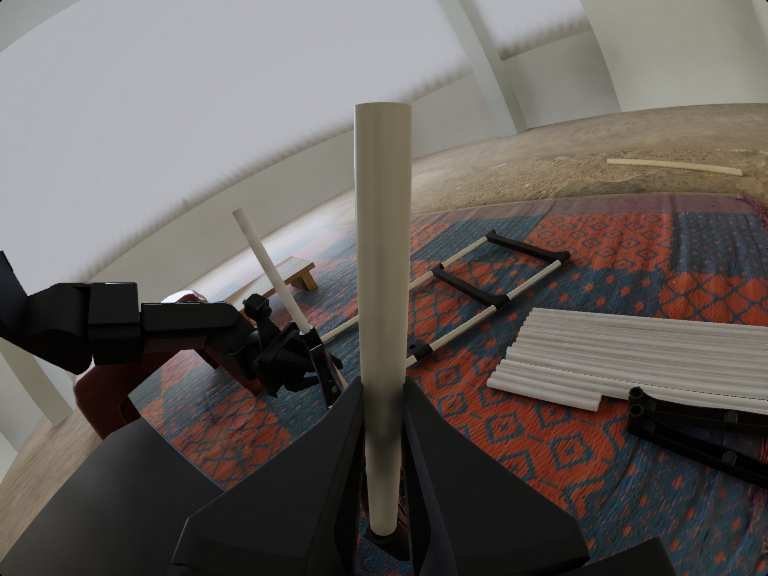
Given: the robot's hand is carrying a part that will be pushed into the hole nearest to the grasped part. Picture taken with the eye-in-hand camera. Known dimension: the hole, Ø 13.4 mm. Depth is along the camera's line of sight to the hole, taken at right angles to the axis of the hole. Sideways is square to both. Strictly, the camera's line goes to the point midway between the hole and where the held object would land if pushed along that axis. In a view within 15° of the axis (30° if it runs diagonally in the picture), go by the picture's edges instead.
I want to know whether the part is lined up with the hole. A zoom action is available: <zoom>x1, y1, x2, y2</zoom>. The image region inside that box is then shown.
<zoom>320, 440, 450, 570</zoom>
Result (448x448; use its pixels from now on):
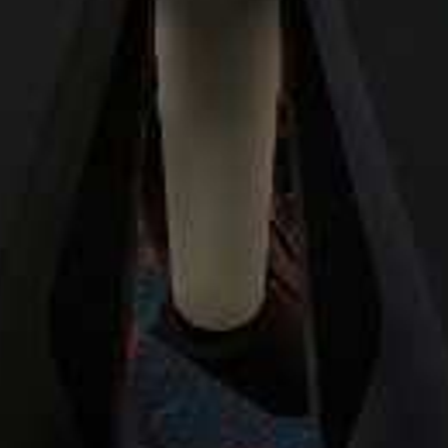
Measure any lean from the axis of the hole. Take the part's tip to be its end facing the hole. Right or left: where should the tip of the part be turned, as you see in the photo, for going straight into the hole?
right
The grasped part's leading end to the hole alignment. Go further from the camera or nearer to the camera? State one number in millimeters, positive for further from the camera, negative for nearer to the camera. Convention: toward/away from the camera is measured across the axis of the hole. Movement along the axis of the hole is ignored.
+3
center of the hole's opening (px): (215, 306)
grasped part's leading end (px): (218, 292)
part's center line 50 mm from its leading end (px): (218, 117)
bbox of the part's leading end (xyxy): [173, 255, 263, 330]
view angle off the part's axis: 25°
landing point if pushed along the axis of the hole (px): (235, 306)
